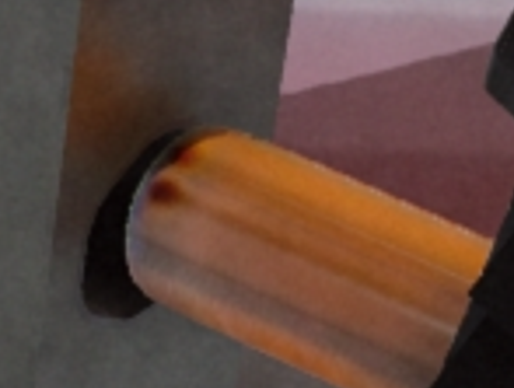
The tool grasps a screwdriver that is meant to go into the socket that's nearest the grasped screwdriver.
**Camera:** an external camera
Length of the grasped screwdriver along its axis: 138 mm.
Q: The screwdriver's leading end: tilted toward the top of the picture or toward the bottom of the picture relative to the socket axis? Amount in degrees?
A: Down, 3 degrees

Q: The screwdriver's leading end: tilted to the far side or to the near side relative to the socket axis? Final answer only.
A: Far side
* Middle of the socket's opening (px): (150, 225)
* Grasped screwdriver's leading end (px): (163, 200)
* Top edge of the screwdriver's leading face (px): (200, 123)
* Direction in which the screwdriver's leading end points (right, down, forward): [-0.85, -0.37, 0.37]

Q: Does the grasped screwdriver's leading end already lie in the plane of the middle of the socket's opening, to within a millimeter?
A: Yes
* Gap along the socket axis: 1 mm
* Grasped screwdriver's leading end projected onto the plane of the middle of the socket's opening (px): (154, 195)
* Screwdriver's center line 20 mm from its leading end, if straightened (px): (373, 312)
